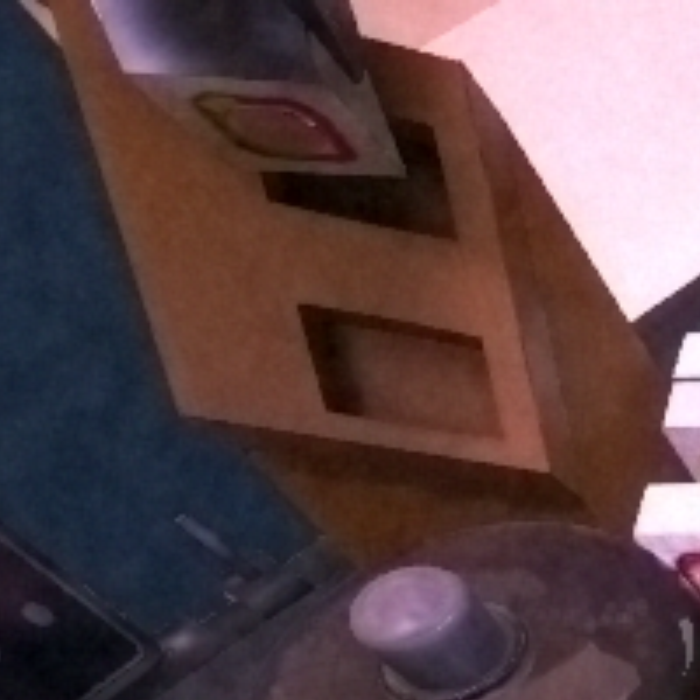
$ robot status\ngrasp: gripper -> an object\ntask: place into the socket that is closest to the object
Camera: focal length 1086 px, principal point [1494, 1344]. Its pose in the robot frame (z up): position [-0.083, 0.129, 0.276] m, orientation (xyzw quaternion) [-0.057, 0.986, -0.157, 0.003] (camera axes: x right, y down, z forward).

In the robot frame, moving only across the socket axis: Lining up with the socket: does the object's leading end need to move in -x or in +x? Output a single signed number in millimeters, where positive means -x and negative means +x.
6.8
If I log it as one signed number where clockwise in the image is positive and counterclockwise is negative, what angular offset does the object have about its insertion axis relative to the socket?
-10°
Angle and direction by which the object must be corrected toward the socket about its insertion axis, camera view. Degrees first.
10° clockwise
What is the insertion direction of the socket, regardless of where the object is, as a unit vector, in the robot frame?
[0.41, -0.58, -0.71]
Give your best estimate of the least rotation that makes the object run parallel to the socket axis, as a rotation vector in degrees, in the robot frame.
[-1, 0, 0]
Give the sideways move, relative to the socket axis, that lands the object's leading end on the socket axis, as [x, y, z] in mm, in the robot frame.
[-6.8, 2.3, -5.8]
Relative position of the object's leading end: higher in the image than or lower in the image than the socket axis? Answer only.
Higher
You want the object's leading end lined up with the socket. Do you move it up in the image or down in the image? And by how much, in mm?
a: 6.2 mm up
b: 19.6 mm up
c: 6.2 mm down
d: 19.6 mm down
c
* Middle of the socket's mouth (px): [350, 163]
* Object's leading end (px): [298, 116]
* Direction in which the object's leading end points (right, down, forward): [-0.35, -0.35, 0.87]
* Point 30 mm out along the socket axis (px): [279, 89]
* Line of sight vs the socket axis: 26°
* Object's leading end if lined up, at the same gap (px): [343, 155]
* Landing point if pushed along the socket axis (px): [306, 124]
